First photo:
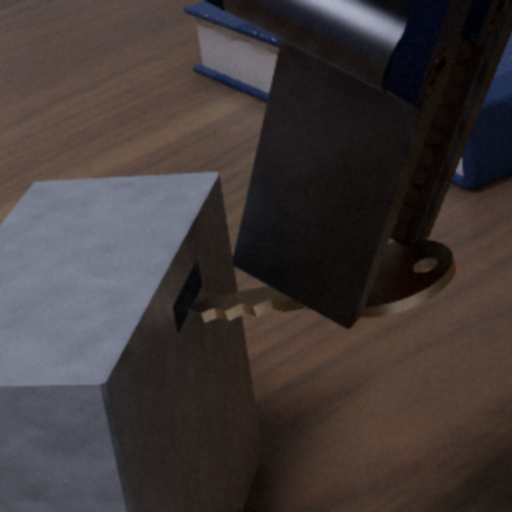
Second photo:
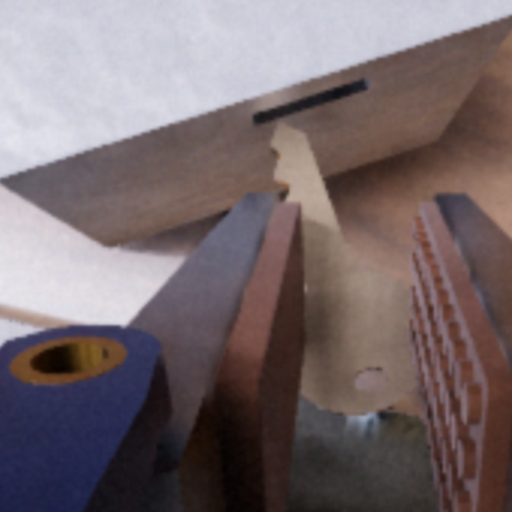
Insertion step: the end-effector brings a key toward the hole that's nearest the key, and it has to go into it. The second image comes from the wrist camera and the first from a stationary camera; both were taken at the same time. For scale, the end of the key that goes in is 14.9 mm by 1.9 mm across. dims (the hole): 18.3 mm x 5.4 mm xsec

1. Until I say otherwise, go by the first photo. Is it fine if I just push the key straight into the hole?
Not yet. Tilt the key's tail end 8 deg toward the bottom of the picture and 5 deg away from the viewer, pivoting on its leading end. Move the key 3 mm toward the top of the picture and 5 mm away from the viewer. Then guide it straight in.
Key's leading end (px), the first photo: (189, 313)
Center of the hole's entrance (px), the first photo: (188, 295)
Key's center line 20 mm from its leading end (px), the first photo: (302, 293)
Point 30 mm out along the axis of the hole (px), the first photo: (361, 290)
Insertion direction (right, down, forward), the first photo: [-0.97, 0.03, 0.25]
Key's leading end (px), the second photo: (280, 124)
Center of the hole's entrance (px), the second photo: (312, 101)
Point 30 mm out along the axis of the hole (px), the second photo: (377, 292)
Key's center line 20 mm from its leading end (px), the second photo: (323, 247)
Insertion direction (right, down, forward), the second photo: [-0.33, -0.94, -0.07]
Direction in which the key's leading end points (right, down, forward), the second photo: [-0.32, -0.94, 0.09]
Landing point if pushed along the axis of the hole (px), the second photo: (277, 114)
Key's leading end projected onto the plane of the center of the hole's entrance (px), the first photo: (180, 313)
